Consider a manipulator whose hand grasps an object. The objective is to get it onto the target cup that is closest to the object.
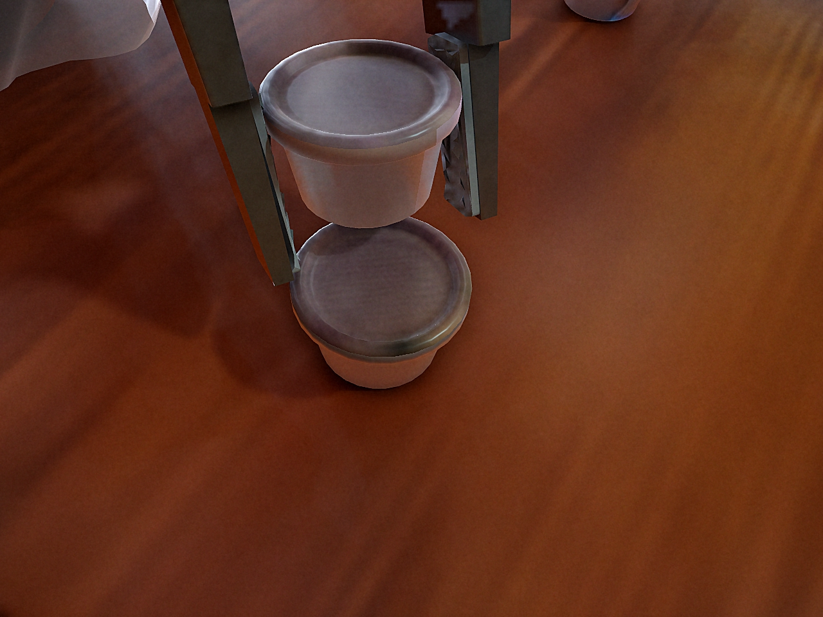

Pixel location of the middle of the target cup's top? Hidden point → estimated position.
(381, 276)
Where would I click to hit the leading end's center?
(366, 187)
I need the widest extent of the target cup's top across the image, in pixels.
184
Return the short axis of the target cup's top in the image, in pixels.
144
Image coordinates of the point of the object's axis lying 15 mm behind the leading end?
(362, 131)
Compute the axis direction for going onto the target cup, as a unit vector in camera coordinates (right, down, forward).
[-0.06, 0.58, 0.81]
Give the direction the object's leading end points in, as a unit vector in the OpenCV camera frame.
[-0.01, 0.66, 0.75]
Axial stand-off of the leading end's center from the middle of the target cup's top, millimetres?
8.2 mm
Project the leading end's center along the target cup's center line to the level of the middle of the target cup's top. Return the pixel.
(365, 212)
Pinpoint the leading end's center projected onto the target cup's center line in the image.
(382, 252)
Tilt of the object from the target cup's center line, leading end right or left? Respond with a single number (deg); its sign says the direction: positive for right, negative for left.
3
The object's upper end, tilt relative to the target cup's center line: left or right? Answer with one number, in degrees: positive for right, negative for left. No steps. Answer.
-3
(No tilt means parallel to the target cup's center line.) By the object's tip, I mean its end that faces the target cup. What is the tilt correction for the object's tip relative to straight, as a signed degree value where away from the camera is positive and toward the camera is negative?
+6°
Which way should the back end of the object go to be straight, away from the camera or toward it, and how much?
Toward the camera, 6 degrees.
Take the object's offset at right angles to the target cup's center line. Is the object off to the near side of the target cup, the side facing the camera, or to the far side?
far
